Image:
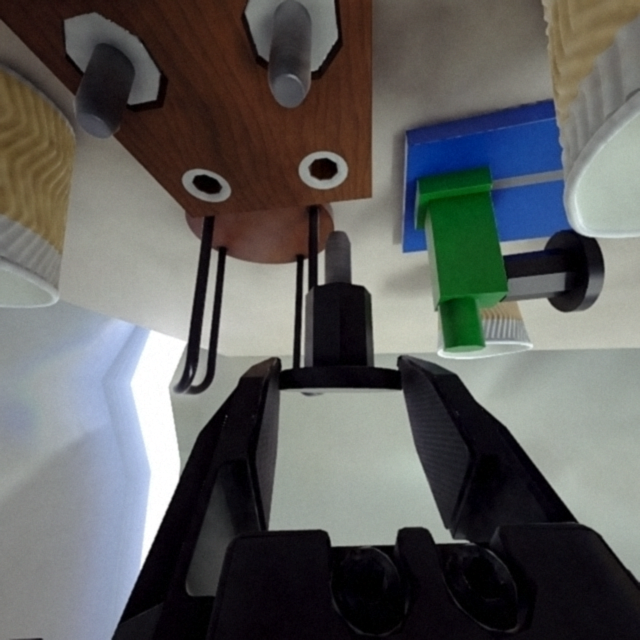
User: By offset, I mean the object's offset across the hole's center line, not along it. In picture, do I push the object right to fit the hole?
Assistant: No
